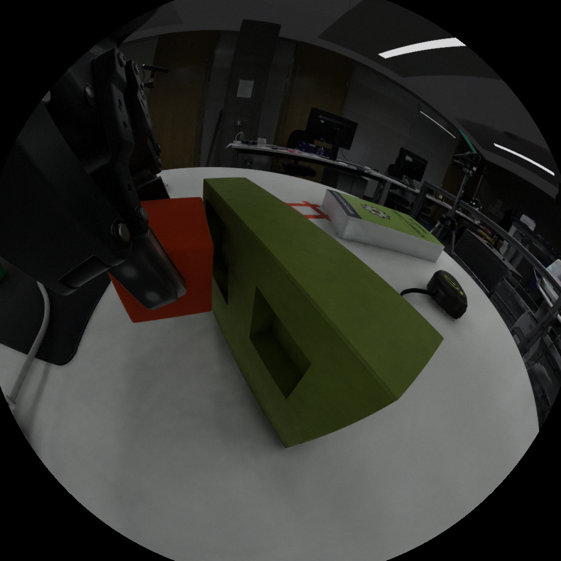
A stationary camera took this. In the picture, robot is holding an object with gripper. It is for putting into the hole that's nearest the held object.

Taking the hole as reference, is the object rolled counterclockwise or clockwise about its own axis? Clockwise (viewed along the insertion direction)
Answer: Clockwise

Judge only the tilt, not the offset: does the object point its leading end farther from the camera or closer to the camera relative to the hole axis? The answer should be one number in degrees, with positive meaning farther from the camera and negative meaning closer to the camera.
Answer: -4

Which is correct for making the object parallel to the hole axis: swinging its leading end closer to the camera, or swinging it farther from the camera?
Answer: Farther

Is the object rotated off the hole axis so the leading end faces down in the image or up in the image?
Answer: Down

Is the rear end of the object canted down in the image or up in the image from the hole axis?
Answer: Up

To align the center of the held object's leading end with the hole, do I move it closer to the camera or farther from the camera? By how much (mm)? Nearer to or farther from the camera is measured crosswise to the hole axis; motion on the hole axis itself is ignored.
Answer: Unclear from this view: probably between 4.0 mm farther and 16.0 mm farther. I'd look again from closer, or from another side.
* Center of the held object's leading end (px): (205, 253)
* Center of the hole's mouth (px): (214, 249)
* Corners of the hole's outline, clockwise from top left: (205, 197), (230, 231), (227, 306), (206, 260)
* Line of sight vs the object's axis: 83°
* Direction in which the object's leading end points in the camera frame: [0.89, -0.13, 0.45]
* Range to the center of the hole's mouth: 13.1 cm
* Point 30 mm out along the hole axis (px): (167, 258)
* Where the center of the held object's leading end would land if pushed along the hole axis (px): (217, 250)
